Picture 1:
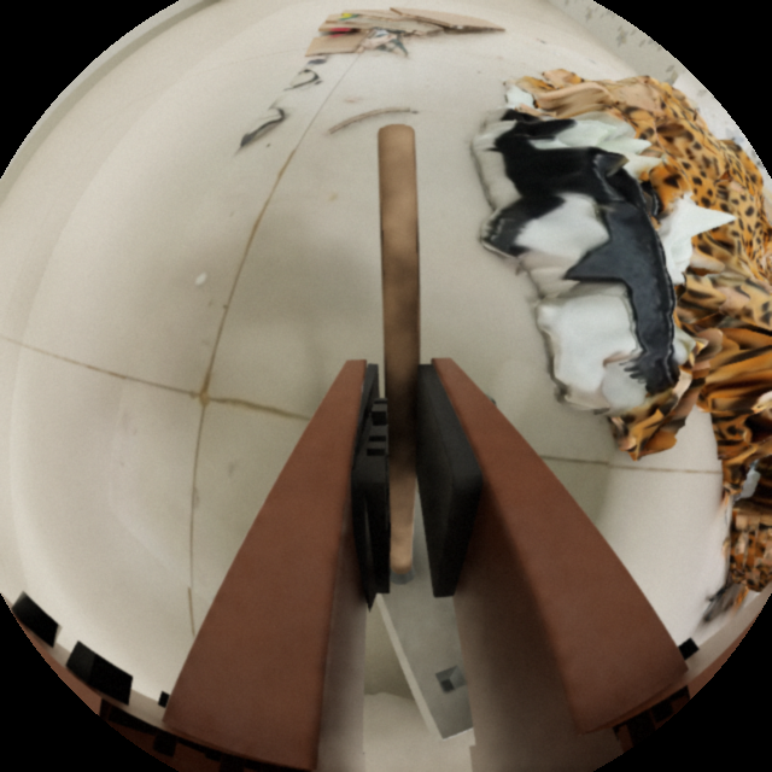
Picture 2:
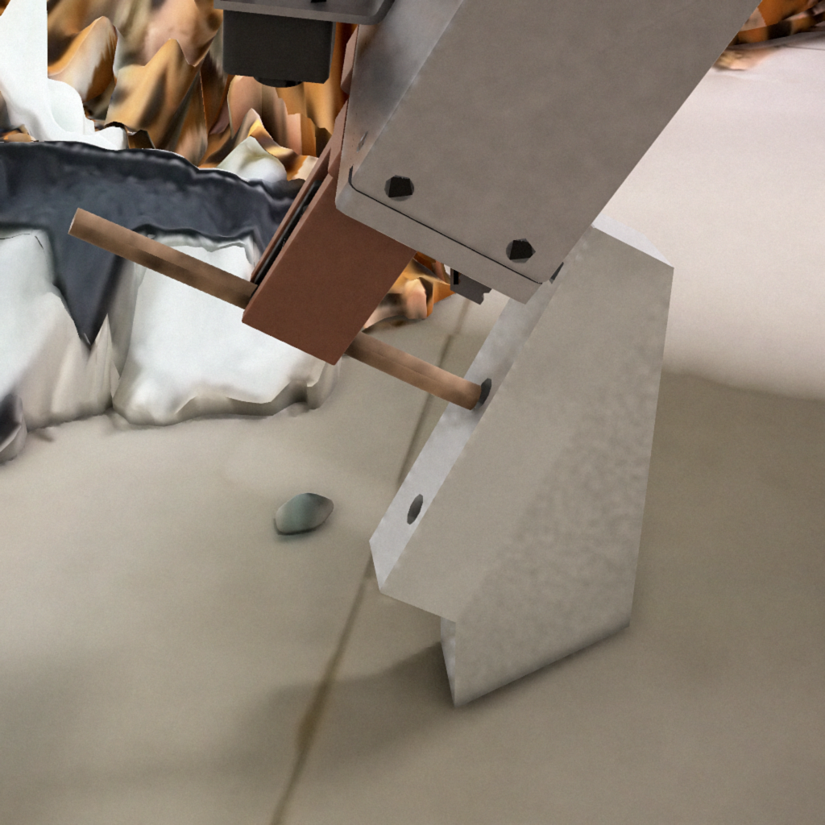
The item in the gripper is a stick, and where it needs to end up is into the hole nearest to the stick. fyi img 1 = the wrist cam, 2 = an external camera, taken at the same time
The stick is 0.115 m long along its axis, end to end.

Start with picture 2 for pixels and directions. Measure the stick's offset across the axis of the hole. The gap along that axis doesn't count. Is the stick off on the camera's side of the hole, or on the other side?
the other side
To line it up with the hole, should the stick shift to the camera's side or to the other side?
the camera's side
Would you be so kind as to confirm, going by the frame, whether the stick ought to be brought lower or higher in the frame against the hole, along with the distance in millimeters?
Higher, 2.1 mm
